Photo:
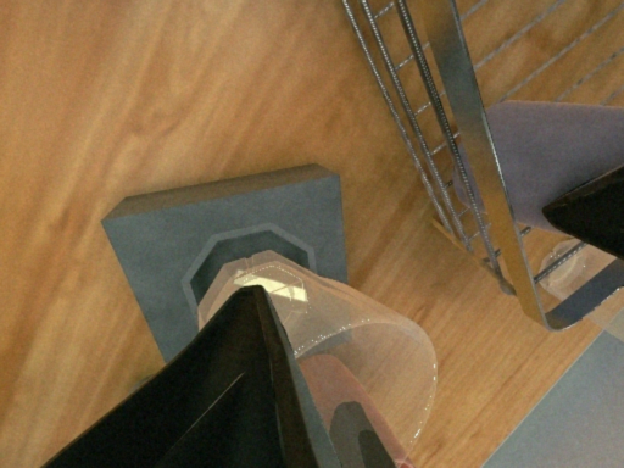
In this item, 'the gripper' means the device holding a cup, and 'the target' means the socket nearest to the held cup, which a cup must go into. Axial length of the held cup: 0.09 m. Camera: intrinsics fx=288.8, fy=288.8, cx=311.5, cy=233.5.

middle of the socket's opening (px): (255, 286)
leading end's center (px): (258, 304)
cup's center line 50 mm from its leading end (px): (294, 357)
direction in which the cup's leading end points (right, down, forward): [-0.46, -0.26, 0.85]
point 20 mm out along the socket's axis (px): (260, 306)
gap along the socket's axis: 10.8 mm
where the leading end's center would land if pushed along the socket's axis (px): (256, 293)
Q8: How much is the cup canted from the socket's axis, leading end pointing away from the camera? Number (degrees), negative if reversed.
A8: 4.1
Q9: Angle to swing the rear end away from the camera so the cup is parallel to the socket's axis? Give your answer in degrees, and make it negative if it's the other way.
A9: 4.1
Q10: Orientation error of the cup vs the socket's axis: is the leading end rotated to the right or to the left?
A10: left
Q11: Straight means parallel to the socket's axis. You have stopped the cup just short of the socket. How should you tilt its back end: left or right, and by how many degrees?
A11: Left, 10.8°
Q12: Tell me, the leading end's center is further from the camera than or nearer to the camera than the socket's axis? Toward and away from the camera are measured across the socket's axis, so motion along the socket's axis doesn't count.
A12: further
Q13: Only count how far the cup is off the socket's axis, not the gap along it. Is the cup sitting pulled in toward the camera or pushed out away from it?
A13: Pushed out away from the camera, 5.2 mm.
